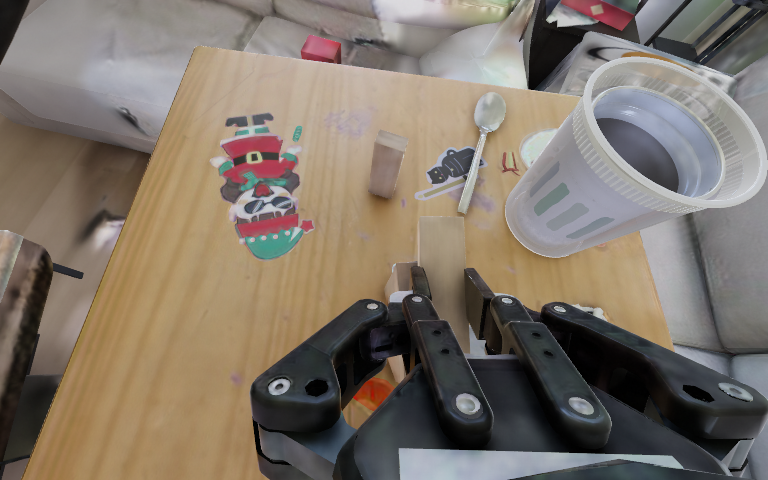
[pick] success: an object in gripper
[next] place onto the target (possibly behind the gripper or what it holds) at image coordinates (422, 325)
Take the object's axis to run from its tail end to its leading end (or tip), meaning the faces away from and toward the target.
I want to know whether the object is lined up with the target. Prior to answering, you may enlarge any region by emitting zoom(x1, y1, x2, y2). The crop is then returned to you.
zoom(240, 120, 600, 480)
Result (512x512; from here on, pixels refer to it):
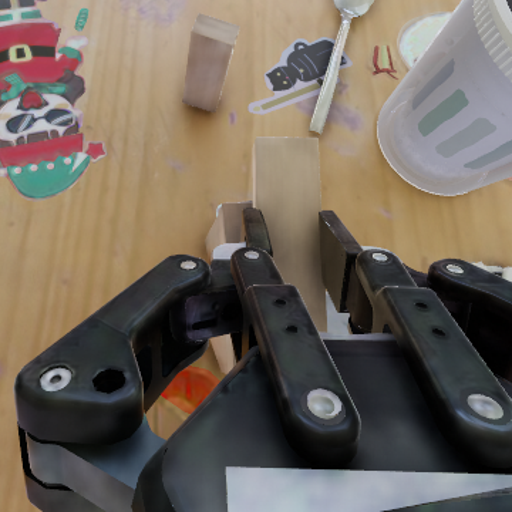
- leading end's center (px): [283, 236]
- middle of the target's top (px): [258, 291]
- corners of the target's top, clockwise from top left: [221, 201], [279, 200], [301, 395], [234, 399]
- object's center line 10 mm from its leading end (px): [287, 233]
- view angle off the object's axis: 11°
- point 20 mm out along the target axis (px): [271, 285]
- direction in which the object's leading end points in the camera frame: [0.01, 0.26, 0.96]
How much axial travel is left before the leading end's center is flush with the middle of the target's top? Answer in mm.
Can't tell exactly from nearly end-on: probably 0 to 19 mm. A side view would help.
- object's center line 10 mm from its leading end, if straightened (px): [290, 231]
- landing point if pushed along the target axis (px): [278, 241]
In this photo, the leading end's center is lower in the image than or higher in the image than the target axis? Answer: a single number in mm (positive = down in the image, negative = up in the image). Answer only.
-20.8
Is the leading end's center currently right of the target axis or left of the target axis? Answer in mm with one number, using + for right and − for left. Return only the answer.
9.3
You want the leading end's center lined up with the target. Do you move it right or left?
left
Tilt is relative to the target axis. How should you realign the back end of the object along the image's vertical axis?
Tilt it up
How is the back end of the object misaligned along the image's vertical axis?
Tilted down
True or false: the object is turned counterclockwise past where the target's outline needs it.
False
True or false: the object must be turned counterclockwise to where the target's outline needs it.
True
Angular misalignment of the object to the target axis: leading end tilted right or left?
right
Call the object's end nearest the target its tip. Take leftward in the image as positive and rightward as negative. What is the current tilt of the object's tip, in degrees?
-7°
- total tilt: 10°
